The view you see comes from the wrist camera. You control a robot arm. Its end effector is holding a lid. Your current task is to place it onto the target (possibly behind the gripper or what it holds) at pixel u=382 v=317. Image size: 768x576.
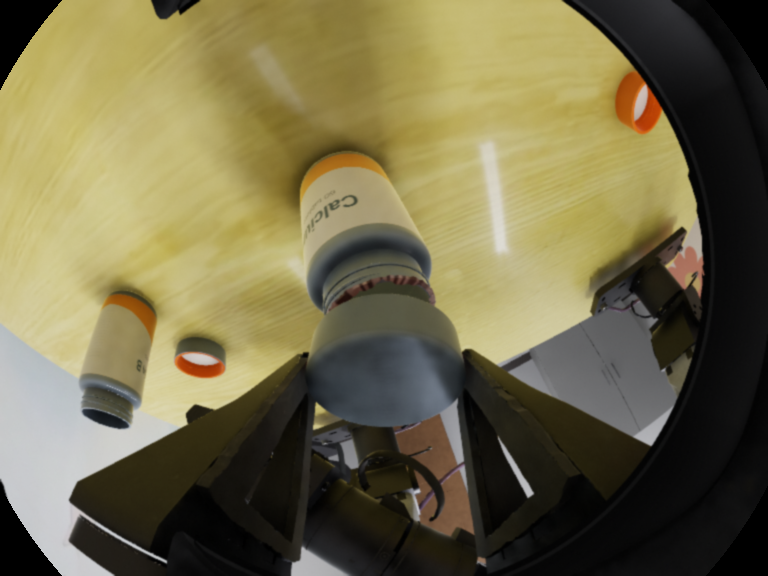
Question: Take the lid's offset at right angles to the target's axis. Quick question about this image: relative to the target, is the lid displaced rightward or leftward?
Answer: It's displaced leftward.
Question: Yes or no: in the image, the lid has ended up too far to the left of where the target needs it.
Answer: Yes
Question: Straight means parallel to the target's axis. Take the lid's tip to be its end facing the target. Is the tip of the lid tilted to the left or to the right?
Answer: The tip is tilted to the right.
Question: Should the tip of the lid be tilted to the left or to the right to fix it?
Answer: The tip should be tilted to the left.
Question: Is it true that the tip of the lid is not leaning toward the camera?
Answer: Yes
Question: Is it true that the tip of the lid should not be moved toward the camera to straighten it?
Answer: No
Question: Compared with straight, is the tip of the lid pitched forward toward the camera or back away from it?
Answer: The tip is pitched back away from the camera.
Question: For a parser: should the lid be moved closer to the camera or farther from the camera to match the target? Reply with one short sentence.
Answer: It should be moved closer to the camera.
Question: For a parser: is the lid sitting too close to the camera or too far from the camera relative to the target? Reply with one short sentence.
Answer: It is too far from the camera.
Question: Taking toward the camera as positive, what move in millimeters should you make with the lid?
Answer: 4.3 mm
